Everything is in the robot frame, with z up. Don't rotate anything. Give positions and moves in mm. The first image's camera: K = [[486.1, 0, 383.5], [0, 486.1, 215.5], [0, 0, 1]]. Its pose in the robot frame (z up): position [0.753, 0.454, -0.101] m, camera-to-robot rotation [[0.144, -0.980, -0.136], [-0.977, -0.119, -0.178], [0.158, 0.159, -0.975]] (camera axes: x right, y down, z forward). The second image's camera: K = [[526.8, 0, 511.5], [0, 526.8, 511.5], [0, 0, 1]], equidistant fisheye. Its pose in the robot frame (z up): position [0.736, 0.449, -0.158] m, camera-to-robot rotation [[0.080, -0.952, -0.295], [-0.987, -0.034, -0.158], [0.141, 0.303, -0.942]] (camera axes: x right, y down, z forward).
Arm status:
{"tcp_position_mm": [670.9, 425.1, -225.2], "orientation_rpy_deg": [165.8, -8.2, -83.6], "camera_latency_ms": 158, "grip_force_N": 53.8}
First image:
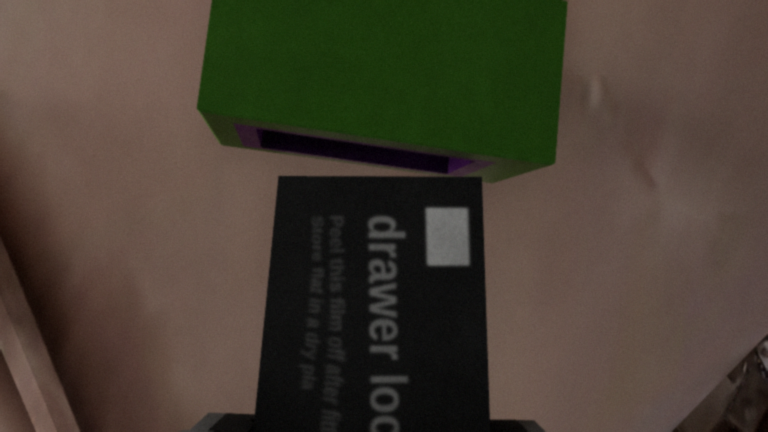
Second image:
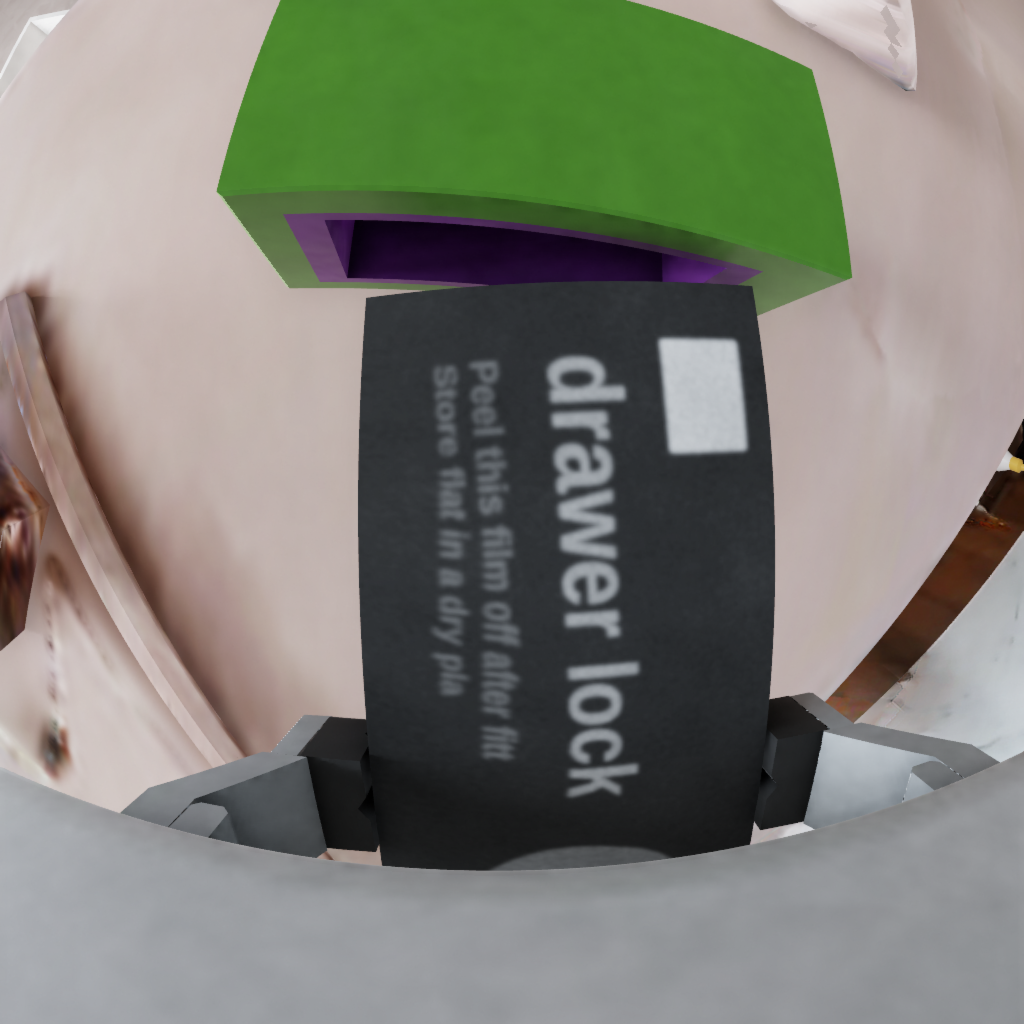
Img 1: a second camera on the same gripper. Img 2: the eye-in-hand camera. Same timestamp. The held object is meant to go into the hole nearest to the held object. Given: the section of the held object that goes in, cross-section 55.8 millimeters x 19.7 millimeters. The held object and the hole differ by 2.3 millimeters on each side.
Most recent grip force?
53.8 N
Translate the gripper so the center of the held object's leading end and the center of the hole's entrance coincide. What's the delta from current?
[6.4, 4.8, -7.3]
